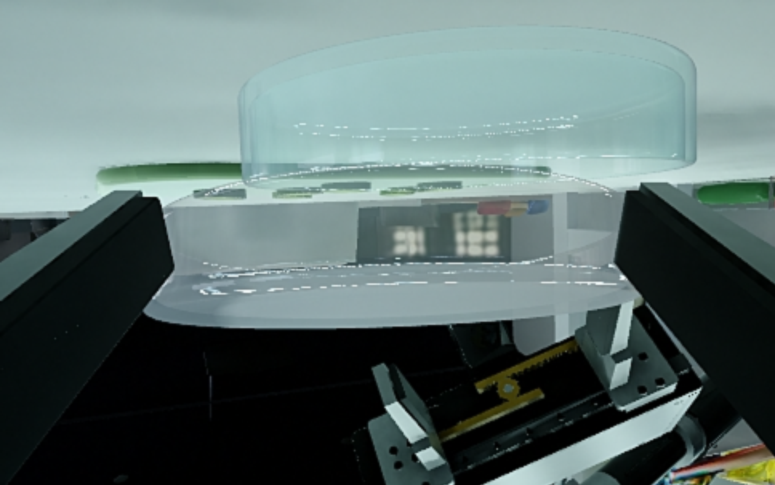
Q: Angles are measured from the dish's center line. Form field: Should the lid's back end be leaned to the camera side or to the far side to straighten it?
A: The back end should be leaned 15° to the far side.

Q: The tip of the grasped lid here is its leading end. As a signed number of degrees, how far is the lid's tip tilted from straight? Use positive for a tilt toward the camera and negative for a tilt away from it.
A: -15°

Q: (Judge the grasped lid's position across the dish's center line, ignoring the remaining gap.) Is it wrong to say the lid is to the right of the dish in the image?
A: Yes

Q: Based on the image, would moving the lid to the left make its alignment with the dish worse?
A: Yes
